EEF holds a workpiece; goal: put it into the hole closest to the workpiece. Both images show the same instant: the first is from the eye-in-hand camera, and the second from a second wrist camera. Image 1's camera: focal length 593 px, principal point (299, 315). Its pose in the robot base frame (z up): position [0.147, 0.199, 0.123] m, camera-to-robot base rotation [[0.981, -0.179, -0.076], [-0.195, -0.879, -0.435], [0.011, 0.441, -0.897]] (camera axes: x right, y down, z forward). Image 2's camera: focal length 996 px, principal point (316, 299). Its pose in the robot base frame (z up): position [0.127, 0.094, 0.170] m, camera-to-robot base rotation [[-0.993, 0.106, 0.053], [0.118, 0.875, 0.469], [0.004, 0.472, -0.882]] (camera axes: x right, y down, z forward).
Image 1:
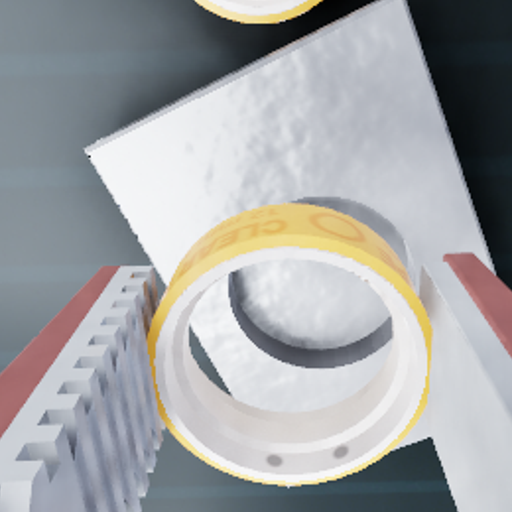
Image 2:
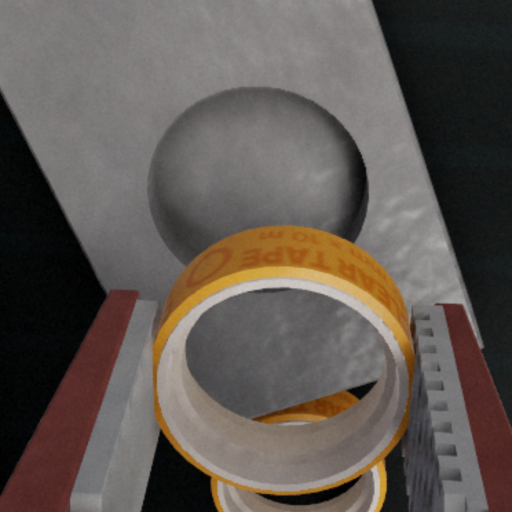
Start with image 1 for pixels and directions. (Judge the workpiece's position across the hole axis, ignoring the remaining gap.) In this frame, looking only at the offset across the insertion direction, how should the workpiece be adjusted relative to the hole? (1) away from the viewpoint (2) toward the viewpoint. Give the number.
1

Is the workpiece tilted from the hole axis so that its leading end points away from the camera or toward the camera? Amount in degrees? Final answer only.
0 degrees
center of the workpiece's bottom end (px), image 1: (290, 324)
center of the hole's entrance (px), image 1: (321, 288)
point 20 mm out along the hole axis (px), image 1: (327, 338)
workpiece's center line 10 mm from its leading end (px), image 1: (291, 361)
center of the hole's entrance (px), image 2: (258, 195)
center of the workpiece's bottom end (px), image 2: (285, 337)
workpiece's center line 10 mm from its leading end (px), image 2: (283, 376)
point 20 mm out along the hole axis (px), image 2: (251, 248)
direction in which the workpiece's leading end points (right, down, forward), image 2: [0.00, -0.47, 0.88]
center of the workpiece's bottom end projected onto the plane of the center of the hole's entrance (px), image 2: (290, 243)
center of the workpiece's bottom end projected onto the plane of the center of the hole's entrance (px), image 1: (291, 248)

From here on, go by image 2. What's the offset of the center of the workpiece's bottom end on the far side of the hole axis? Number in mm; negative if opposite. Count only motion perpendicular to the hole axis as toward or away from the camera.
8.0

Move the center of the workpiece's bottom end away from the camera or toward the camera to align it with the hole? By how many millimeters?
toward, 8.0 mm
